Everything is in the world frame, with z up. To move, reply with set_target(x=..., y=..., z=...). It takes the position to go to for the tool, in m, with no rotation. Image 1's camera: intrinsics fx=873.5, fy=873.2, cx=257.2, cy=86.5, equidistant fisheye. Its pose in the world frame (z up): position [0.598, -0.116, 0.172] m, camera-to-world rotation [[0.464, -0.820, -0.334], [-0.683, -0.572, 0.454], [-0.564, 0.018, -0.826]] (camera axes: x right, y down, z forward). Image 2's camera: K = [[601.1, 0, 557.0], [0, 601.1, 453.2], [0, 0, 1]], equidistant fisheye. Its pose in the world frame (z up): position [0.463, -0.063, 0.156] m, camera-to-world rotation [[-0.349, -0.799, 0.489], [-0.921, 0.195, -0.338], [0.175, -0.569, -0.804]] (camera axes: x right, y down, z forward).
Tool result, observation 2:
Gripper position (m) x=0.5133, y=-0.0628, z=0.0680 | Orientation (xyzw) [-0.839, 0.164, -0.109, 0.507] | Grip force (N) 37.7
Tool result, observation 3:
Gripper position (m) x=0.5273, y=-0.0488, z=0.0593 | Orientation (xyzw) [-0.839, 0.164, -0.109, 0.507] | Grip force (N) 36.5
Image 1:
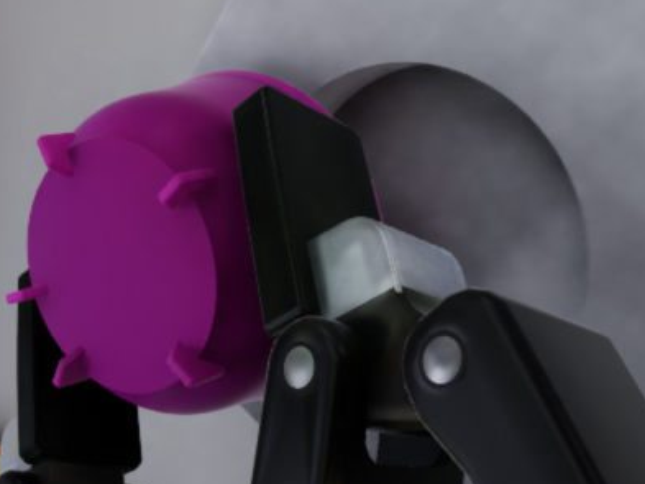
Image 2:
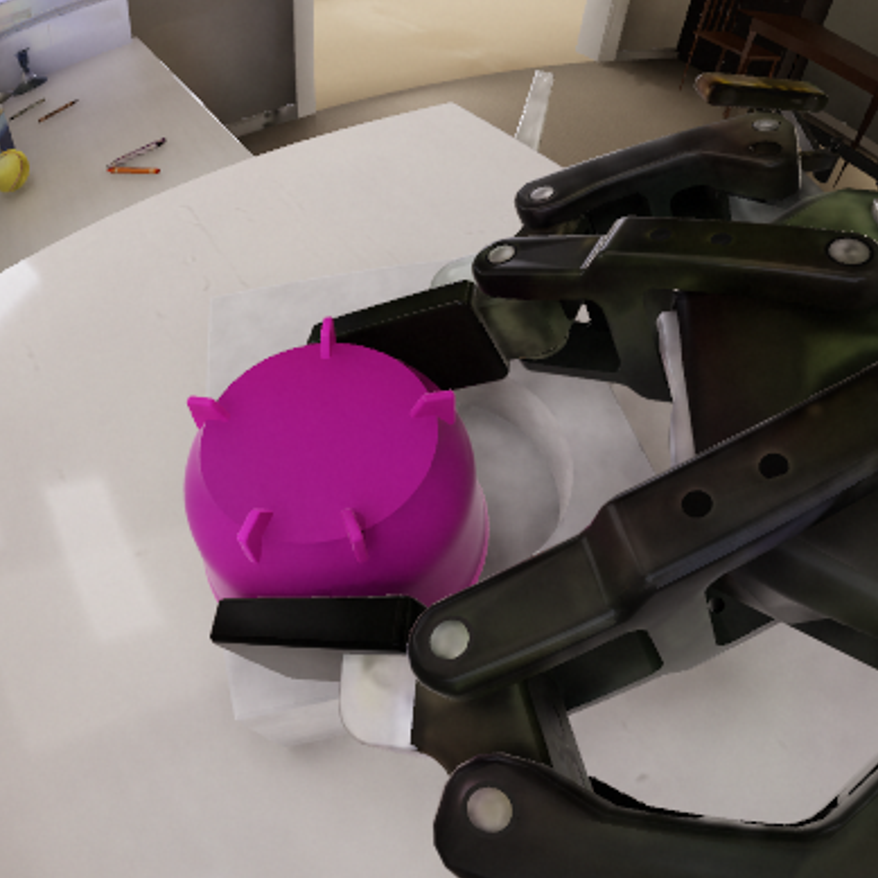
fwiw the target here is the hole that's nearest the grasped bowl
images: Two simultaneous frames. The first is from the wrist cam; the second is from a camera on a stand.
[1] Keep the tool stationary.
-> set_target(x=0.5273, y=-0.0488, z=0.0593)

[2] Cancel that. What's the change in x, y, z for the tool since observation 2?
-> x=0.0140, y=0.0140, z=-0.0087

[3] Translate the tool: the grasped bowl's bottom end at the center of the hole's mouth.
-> set_target(x=0.5431, y=-0.0731, z=0.0520)

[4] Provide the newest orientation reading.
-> [-0.839, 0.164, -0.109, 0.507]
